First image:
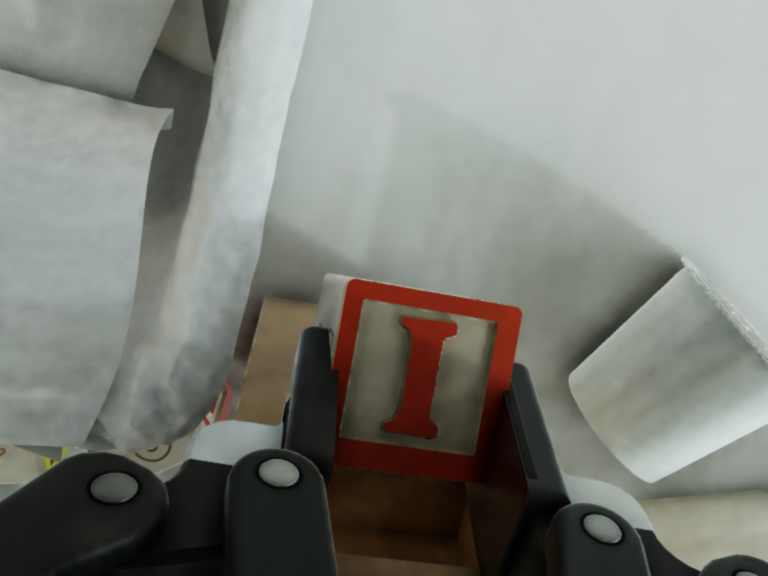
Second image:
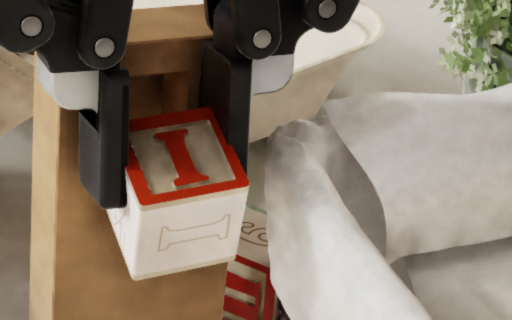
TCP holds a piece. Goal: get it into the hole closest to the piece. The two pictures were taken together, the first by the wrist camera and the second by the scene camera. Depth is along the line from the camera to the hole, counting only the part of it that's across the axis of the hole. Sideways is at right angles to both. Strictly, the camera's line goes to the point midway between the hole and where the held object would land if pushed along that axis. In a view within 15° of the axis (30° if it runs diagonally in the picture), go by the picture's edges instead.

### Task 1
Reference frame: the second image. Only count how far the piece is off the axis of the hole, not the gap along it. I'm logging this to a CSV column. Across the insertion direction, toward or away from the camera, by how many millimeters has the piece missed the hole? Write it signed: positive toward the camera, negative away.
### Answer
-7
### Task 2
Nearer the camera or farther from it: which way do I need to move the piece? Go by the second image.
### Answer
Nearer the camera.
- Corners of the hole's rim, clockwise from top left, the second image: (84, 80), (189, 70), (181, 170), (80, 183)
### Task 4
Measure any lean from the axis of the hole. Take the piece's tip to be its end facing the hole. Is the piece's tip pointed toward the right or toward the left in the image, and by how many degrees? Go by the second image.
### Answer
Toward the right, 12.2°
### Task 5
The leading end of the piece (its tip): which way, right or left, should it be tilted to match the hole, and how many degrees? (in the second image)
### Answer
Left, 12.2°
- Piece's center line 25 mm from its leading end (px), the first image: (411, 313)
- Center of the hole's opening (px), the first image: (405, 503)
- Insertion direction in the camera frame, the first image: [-0.17, 0.93, 0.32]
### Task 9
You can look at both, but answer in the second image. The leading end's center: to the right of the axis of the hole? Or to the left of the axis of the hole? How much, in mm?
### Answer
0 mm
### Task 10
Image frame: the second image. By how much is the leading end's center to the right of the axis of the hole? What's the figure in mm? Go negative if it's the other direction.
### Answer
0
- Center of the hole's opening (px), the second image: (134, 127)
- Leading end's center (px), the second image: (156, 153)
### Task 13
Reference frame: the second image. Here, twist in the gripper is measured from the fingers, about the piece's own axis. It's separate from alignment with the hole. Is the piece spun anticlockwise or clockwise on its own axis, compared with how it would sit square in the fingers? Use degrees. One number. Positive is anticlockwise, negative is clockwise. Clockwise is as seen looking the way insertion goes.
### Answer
5.1
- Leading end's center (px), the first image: (386, 451)
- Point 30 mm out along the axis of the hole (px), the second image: (176, 178)
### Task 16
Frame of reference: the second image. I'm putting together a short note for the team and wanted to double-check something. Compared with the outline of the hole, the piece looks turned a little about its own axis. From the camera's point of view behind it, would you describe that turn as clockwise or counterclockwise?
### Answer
Counterclockwise
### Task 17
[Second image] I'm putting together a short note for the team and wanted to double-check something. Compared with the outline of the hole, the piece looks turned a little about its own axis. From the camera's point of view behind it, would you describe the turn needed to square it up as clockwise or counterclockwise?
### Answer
Clockwise
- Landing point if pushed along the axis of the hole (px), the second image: (148, 142)
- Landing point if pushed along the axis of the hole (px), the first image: (380, 483)
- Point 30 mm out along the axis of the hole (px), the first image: (438, 347)
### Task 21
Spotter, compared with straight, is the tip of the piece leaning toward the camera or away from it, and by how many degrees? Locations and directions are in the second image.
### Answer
Toward the camera, 13.9°
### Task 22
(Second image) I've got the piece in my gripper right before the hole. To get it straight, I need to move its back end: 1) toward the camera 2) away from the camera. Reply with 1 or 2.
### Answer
1
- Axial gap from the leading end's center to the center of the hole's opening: 7 mm
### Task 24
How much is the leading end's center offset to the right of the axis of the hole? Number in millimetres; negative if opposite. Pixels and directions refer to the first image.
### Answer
-5
